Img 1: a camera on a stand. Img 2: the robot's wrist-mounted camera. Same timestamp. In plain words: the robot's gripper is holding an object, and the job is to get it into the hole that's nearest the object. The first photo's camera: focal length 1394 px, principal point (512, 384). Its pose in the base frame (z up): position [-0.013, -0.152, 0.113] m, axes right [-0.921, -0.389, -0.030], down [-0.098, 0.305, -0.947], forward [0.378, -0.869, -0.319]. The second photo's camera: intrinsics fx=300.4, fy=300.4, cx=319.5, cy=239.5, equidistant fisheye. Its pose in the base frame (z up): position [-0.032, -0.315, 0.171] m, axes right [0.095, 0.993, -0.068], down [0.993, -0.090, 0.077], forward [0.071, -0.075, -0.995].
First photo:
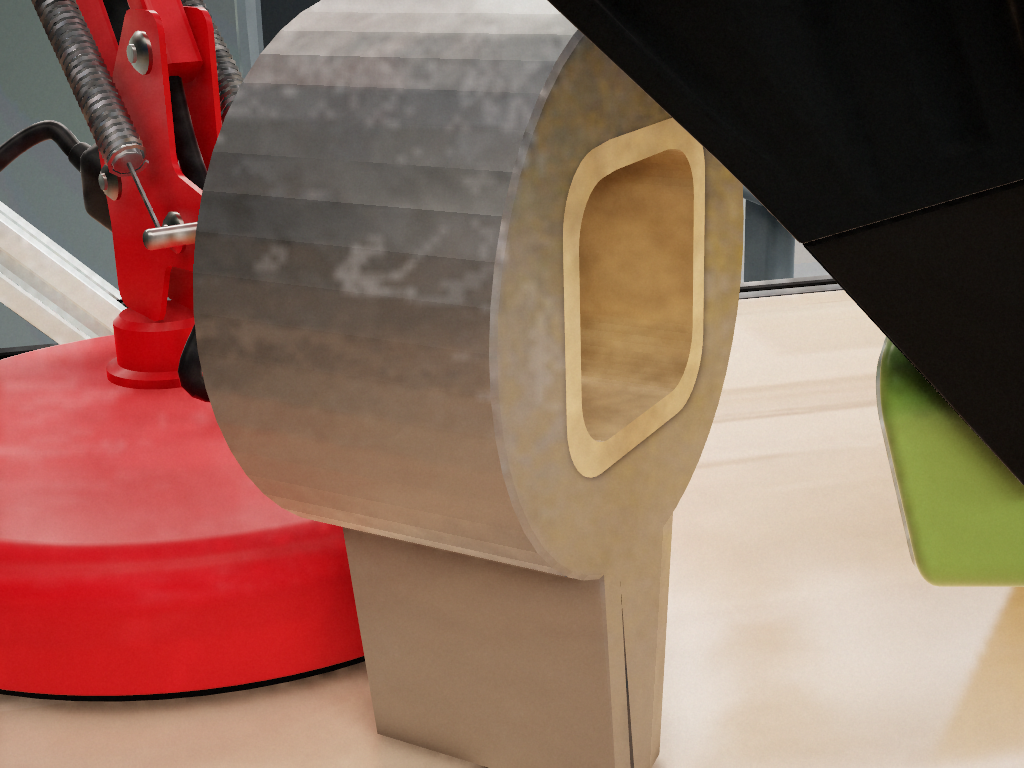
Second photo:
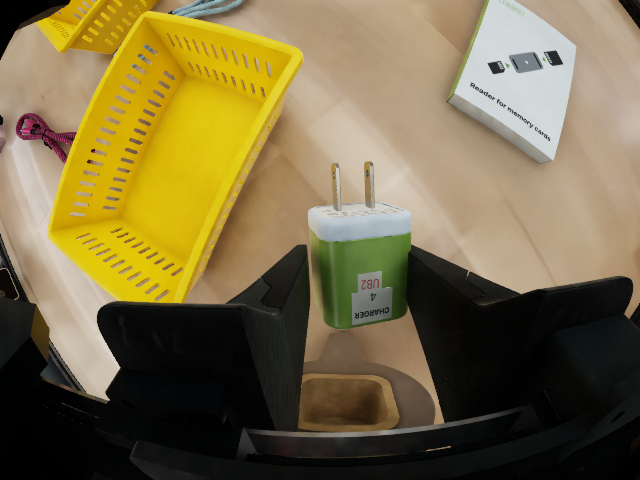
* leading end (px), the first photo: (914, 416)
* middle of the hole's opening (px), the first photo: (641, 292)
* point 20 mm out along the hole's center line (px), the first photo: (789, 308)
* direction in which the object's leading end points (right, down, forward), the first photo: [-0.88, 0.07, 0.47]
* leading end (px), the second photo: (359, 307)
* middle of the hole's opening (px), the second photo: (342, 399)
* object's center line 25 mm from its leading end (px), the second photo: (358, 247)
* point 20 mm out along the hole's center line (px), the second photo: (344, 357)
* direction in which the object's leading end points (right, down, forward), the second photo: [0.06, 0.96, 0.26]
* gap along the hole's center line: 37 mm
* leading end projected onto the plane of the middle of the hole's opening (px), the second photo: (353, 387)
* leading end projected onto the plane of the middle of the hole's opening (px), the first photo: (625, 375)
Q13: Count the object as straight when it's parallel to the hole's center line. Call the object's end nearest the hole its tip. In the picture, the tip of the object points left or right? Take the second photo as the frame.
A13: right
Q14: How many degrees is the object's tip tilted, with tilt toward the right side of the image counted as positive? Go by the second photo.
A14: 3°
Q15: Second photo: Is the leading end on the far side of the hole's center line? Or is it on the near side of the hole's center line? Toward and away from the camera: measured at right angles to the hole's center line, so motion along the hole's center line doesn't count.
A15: far side
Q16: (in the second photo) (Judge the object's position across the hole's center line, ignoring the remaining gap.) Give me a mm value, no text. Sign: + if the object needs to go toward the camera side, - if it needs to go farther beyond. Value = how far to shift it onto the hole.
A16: 10
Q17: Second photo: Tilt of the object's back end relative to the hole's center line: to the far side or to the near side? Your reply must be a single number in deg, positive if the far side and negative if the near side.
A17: -11
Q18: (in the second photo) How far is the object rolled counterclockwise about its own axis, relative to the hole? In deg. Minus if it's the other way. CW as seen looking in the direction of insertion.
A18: 15
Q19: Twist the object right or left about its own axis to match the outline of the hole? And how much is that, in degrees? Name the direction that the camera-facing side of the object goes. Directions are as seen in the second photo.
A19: 15° left
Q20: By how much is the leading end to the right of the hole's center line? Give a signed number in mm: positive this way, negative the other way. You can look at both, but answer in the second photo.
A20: 4
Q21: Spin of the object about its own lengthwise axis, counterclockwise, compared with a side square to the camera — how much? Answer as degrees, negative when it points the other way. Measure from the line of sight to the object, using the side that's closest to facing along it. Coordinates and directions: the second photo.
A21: 18
